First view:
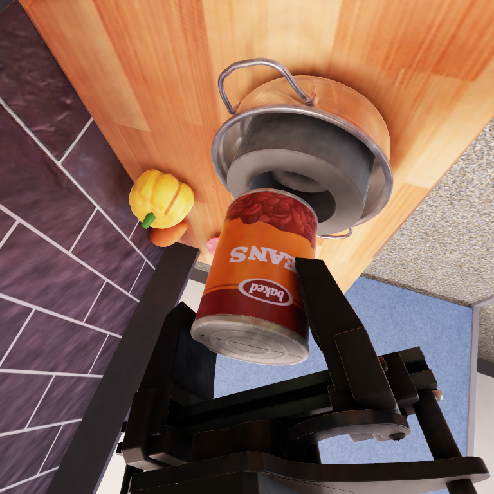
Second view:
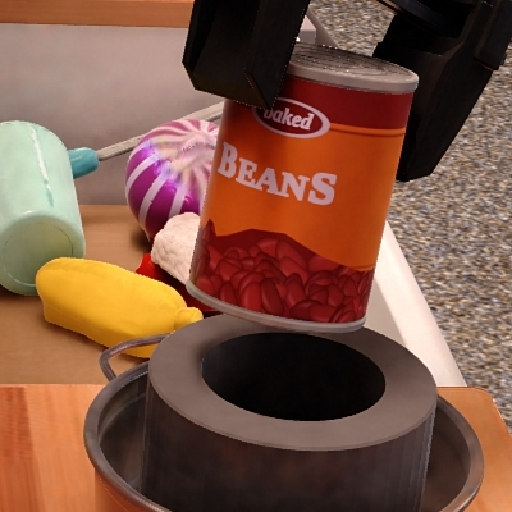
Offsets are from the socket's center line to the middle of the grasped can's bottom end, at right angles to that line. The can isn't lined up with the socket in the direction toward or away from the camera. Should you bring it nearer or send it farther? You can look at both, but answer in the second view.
Nearer

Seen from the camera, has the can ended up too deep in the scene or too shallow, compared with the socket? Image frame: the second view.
Too deep

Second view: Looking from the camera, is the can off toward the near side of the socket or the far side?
Far side

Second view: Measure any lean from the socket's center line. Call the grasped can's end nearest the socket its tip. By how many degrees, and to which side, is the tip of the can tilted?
5.7° to the left

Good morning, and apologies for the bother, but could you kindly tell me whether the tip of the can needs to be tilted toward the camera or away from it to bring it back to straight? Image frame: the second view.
Away

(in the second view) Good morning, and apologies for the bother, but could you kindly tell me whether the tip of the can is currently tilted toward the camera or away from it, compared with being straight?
Toward

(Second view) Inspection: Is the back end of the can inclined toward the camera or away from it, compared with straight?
The back end is inclined 12.5° away from the camera.

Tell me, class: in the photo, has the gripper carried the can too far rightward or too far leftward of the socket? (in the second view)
It has carried it too far leftward.

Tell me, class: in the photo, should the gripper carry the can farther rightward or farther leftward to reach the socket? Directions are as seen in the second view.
It should carry it farther rightward.

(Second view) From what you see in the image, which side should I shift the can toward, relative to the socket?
The right
